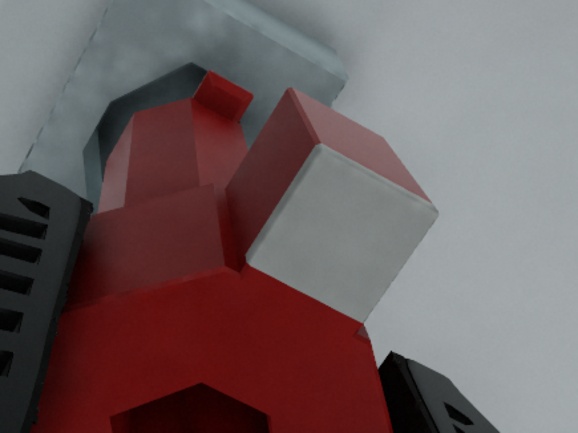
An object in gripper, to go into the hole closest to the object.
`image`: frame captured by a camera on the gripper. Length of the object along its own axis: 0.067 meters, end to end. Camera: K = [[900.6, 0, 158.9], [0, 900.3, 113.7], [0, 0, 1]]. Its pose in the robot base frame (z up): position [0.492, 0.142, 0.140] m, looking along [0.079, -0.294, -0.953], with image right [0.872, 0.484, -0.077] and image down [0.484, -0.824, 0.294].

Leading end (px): (180, 161)
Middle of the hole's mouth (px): (162, 162)
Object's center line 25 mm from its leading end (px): (184, 231)
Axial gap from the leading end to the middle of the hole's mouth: 4.3 mm
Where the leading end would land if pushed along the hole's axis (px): (182, 152)
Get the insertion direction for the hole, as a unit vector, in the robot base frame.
[0.00, 0.00, -1.00]
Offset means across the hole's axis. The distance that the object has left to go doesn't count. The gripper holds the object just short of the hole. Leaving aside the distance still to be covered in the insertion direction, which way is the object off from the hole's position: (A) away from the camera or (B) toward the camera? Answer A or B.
B
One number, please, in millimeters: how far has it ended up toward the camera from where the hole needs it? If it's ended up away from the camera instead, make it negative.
+2.4 mm
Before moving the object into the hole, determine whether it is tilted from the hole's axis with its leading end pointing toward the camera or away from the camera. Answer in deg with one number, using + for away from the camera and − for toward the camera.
1
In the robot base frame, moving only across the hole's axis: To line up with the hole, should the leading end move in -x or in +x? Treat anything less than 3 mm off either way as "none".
none
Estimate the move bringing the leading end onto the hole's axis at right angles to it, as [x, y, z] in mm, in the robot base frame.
[-1.8, -3.1, 0.0]
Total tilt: 4°
